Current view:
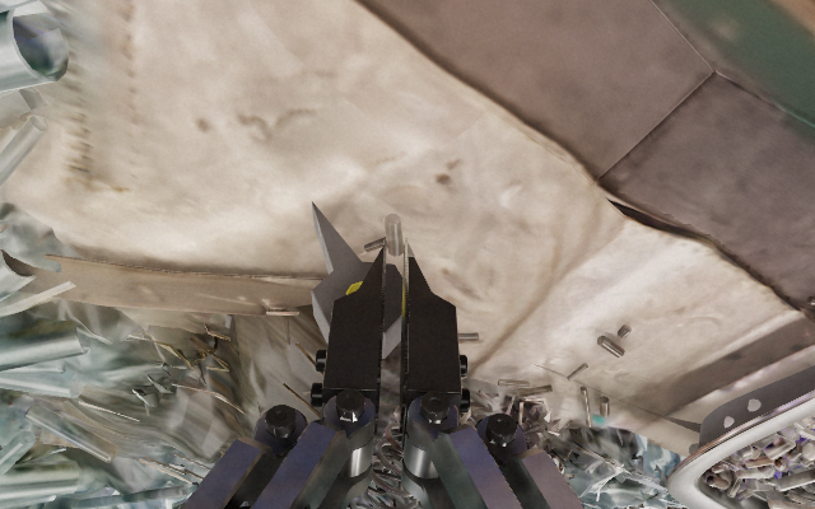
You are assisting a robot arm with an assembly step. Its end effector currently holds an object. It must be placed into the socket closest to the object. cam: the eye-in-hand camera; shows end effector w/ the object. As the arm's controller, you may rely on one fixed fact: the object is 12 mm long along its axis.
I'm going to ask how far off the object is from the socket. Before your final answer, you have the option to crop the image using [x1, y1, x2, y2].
[330, 160, 490, 320]
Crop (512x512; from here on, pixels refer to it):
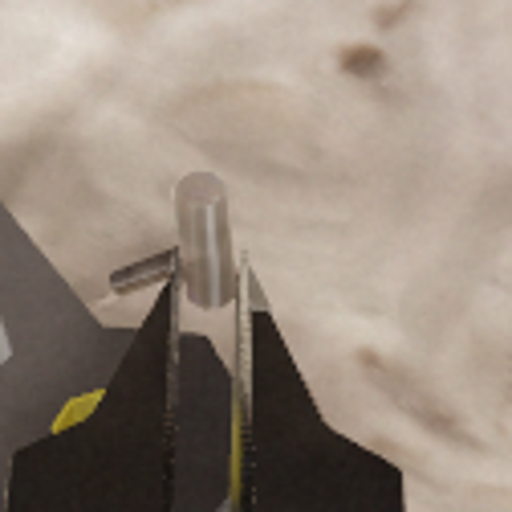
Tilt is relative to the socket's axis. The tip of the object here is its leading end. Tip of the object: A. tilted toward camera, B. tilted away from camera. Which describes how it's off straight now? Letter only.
A
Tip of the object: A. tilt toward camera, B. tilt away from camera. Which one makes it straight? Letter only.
B
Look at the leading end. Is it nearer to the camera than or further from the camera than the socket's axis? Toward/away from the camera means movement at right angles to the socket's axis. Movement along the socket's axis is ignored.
further
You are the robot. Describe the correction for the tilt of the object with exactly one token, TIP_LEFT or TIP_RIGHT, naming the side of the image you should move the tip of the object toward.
TIP_LEFT
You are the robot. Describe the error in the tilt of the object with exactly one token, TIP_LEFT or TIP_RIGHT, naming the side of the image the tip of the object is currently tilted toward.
TIP_RIGHT
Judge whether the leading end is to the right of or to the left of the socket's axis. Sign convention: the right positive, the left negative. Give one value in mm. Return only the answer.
9.0
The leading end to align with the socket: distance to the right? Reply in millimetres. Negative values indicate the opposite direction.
-9.0
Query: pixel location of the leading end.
[212, 295]
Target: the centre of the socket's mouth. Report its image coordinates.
[108, 432]
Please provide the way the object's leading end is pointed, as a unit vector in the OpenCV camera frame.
[0.08, 0.73, 0.67]
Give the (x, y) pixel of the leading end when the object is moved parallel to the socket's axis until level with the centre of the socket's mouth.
[209, 398]
